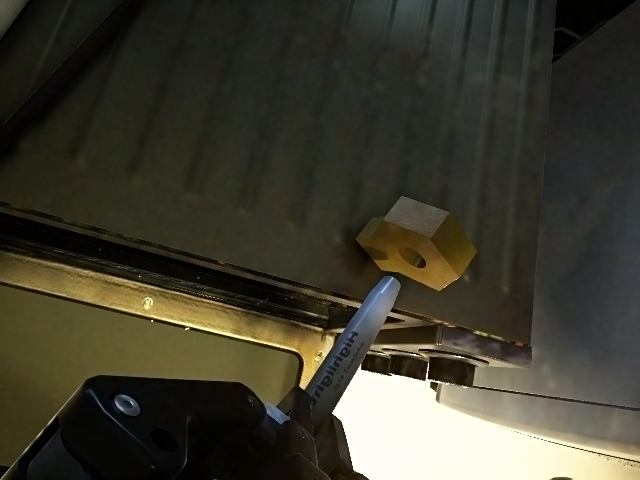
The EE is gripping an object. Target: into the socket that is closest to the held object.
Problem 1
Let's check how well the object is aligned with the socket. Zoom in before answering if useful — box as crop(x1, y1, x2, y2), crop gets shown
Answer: crop(310, 180, 470, 340)
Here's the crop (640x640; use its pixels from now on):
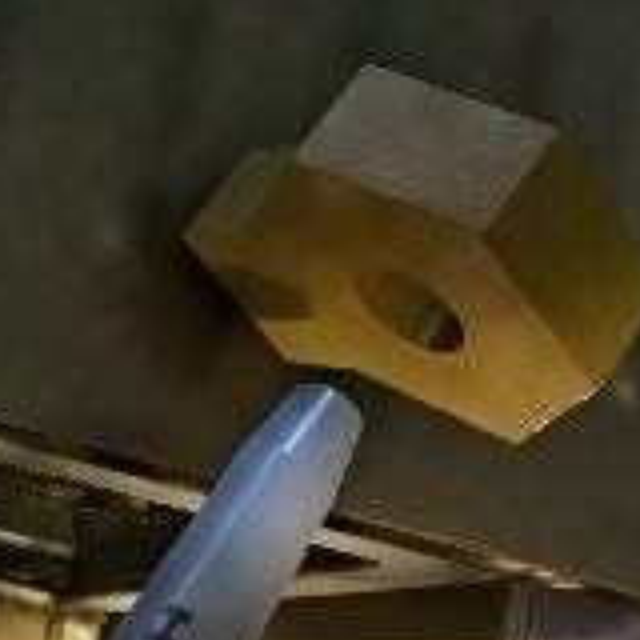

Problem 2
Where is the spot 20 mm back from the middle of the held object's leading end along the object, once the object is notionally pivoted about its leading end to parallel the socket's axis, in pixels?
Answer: (234, 537)

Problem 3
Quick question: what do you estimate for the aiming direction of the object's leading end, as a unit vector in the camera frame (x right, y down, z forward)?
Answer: [0.53, -0.66, 0.53]

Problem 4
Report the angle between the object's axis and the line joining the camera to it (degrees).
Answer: 57

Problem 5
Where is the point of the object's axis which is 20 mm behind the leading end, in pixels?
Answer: (251, 533)

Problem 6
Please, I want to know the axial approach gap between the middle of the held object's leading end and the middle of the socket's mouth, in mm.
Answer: 17.8

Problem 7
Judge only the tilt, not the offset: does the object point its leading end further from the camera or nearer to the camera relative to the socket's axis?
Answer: Further

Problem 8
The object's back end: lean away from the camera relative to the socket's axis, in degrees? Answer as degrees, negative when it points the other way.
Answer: -11

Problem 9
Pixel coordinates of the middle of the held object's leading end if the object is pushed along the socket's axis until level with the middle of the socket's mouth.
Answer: (407, 301)

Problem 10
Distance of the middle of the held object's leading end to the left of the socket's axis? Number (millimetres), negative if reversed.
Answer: +0.6

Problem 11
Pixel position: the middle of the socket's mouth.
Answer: (407, 309)

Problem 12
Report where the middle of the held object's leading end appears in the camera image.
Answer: (328, 408)

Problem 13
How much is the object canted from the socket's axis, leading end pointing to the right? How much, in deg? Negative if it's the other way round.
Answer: -4

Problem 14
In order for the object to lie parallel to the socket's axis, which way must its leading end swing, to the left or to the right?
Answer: Right
